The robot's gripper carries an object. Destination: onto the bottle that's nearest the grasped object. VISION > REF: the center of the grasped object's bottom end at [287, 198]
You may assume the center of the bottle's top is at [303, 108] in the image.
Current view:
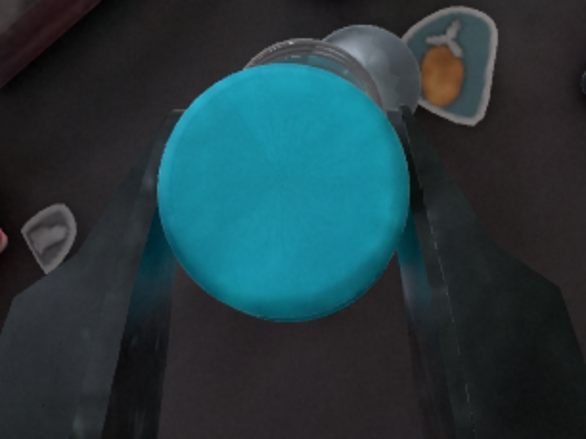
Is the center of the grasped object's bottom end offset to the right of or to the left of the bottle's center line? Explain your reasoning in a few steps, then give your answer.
Bottom at [287, 198], bottle at [303, 108]
Gap along the axis ≈ 9.0 mm
Pushed straight on, it lands at [289, 205]
Its miss has a component of 14.8 px to the left
Scale that way ≈ 6.34 px/mm
Offset = 14.8 / 6.34 = 2.3 mm
Answer: Left
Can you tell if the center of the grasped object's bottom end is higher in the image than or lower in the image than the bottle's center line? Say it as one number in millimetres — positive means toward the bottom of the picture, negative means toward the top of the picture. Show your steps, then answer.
Bottom at [287, 198], bottle at [303, 108]
Gap along the axis ≈ 9.0 mm
Pushed straight on, it lands at [289, 205]
Its miss has a component of 96.8 px toward the bottom of the picture
Scale that way ≈ 6.29 px/mm
Offset = 96.8 / 6.29 = 15.4 mm
Answer: 15.4
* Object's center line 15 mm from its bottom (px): [282, 183]
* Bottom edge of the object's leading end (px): [288, 321]
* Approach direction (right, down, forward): [0.07, 0.31, 0.95]
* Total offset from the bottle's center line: 15.6 mm
